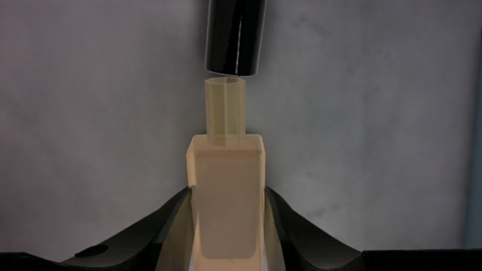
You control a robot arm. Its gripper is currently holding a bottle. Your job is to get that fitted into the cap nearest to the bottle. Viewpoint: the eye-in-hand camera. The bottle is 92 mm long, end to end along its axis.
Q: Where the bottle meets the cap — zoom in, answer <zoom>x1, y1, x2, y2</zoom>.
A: <zoom>180, 40, 370, 230</zoom>
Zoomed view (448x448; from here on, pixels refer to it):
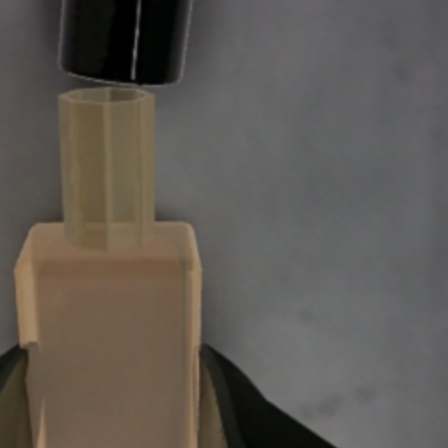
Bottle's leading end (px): (106, 95)
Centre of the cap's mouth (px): (119, 75)
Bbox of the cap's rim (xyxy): [67, 65, 171, 85]
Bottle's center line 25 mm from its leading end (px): (109, 229)
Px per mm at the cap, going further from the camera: 0.9
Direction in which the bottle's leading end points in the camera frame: [-0.01, -0.94, -0.35]
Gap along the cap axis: 3.7 mm
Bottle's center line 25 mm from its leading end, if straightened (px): (93, 228)
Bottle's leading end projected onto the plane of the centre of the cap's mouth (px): (108, 74)
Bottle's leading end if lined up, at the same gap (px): (117, 96)
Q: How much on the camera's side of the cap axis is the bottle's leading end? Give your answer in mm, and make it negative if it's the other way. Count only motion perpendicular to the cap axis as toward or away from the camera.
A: 0.3
